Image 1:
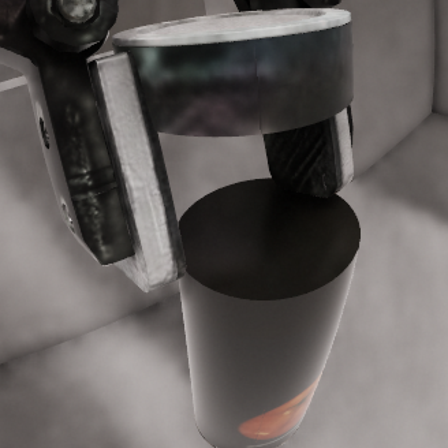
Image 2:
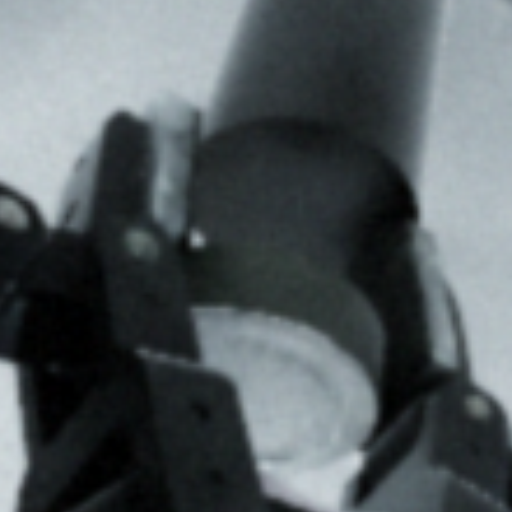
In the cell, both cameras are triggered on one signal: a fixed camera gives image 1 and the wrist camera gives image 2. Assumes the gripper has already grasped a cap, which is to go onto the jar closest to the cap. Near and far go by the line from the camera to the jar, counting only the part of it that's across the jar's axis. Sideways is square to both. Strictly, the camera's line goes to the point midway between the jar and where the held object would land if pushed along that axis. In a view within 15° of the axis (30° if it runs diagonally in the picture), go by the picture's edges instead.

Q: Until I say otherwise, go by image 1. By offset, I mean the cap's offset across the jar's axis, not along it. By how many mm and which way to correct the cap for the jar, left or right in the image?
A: 4.6 mm right
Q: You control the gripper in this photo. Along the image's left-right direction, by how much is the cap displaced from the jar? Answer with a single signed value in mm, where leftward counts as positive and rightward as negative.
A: +4.6 mm
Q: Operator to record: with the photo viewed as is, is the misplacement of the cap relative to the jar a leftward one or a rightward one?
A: Leftward
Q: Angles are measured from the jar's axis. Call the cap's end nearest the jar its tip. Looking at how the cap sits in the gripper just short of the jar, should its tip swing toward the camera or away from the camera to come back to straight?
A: Its tip should swing 3.6° away from the camera.
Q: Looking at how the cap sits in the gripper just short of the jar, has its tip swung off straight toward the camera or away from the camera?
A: Its tip has swung 3.6° toward the camera.
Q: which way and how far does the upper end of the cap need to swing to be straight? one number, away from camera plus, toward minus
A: -3.6°
